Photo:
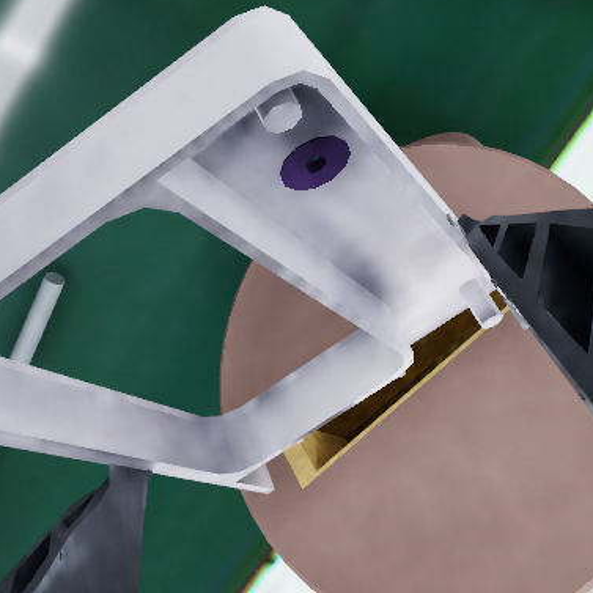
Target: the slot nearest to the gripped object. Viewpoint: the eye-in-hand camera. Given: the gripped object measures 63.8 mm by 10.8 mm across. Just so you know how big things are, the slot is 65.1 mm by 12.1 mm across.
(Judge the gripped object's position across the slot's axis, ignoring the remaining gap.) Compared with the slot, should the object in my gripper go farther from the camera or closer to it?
It should go farther from the camera.
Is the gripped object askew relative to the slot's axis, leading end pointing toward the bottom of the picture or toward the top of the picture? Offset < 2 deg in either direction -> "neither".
neither
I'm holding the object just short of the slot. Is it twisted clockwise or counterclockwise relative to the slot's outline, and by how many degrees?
Clockwise, 8 degrees.
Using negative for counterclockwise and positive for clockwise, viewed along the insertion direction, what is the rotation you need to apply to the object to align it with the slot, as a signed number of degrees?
-8°
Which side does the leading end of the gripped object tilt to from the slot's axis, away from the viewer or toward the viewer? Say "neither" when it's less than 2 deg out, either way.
neither
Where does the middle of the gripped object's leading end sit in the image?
(385, 385)
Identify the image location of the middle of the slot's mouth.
(411, 351)
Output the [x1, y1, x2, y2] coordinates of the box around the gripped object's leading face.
[250, 275, 537, 493]
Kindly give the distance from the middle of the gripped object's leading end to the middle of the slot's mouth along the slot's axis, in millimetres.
13.4
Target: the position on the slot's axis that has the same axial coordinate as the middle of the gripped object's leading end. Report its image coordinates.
(388, 337)
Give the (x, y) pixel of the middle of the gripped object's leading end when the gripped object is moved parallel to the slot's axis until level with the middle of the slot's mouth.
(410, 396)
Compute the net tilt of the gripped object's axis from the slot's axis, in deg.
1
